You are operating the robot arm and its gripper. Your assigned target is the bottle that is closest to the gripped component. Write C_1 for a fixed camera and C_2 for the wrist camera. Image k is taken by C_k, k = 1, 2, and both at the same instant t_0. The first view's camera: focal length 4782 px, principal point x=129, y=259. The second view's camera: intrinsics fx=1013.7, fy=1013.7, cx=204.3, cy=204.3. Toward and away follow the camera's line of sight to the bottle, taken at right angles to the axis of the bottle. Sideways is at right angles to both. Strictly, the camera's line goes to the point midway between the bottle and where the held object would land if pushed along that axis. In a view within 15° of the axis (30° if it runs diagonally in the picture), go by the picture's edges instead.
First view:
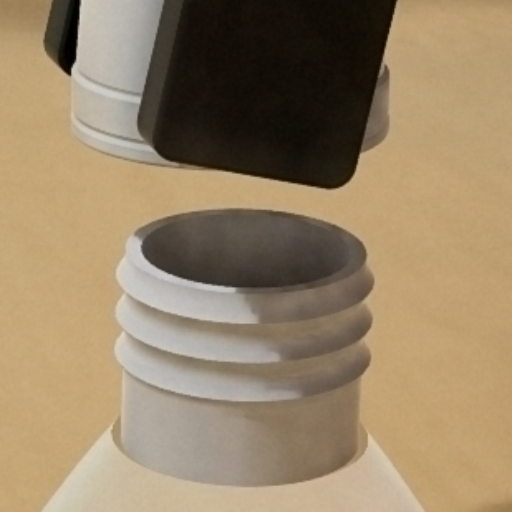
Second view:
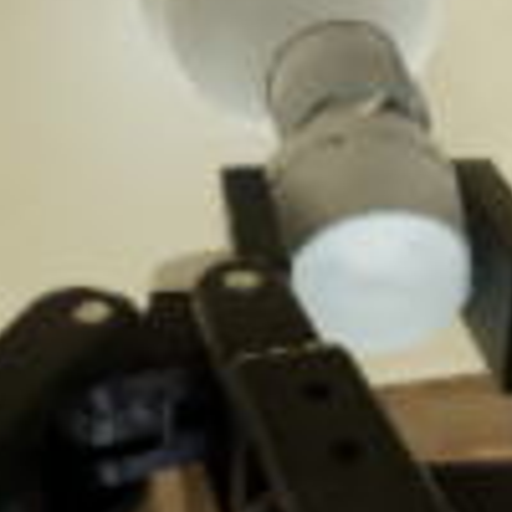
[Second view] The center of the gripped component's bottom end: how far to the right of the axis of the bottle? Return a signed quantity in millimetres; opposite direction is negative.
-4.1
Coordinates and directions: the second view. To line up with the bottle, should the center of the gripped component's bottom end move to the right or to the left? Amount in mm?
right, 4.1 mm
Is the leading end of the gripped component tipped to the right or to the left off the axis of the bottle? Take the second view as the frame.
right
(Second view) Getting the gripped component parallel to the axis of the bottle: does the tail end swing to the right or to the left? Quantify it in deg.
right, 4 degrees
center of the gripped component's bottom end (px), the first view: x=229, y=130
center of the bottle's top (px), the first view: x=245, y=250
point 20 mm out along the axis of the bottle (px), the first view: x=251, y=66
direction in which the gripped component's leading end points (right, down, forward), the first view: [0.00, 0.96, 0.28]
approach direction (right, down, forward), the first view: [-0.02, 0.94, 0.35]
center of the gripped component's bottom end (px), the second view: x=353, y=192
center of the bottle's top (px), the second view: x=360, y=145
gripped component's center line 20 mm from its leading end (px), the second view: x=373, y=273
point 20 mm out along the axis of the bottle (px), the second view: x=390, y=216
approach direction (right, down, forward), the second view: [-0.12, -0.61, 0.78]
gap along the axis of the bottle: 11.8 mm
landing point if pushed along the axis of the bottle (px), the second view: x=337, y=151
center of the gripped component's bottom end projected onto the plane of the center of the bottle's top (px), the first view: x=226, y=237
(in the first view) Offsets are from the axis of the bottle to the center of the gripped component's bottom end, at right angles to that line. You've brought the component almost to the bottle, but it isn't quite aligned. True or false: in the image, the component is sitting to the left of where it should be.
True
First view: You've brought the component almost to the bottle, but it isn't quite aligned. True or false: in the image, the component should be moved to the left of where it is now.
False
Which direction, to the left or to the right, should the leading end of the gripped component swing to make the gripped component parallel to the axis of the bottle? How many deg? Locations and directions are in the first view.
left, 1 degree
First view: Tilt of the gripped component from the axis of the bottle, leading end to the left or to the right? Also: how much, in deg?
right, 1 degree
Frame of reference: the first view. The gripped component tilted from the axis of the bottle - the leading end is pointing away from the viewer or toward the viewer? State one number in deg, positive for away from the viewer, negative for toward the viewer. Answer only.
-4
